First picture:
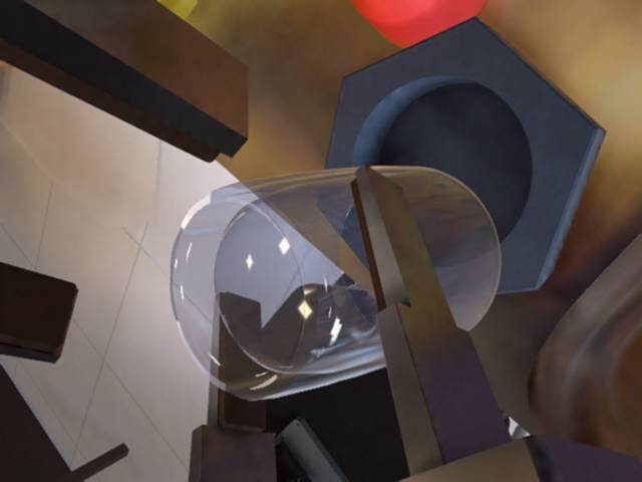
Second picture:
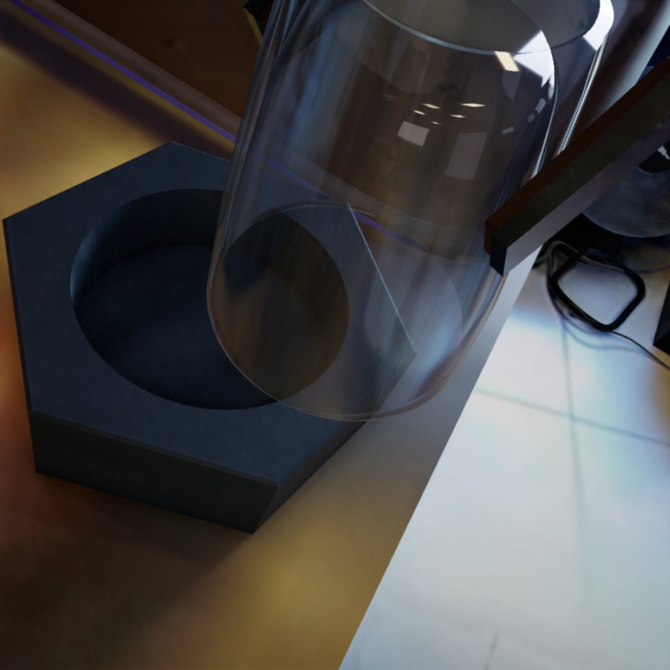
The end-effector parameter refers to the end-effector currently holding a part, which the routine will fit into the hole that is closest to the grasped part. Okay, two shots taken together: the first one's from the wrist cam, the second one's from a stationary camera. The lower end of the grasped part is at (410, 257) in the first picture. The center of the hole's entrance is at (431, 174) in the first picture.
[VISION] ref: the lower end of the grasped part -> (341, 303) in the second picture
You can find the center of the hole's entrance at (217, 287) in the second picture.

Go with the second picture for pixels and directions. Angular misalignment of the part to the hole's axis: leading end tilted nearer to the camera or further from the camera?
Further

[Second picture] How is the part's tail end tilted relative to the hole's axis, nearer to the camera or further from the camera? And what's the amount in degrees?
3.6° nearer

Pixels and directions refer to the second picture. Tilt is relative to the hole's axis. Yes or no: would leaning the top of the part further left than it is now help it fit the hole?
no

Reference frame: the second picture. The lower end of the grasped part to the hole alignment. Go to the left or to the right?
Left

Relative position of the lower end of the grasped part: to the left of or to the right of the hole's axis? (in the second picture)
Right
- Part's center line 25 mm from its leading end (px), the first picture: (382, 262)
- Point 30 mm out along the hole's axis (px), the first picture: (400, 178)
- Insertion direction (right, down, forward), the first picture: [0.57, -0.16, 0.81]
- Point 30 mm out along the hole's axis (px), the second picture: (234, 217)
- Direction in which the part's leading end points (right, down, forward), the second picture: [-0.20, 0.53, 0.82]
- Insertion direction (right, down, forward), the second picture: [-0.28, 0.56, 0.78]
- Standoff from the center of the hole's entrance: 7 mm
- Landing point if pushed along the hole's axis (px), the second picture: (334, 316)
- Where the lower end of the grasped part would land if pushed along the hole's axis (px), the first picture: (417, 254)
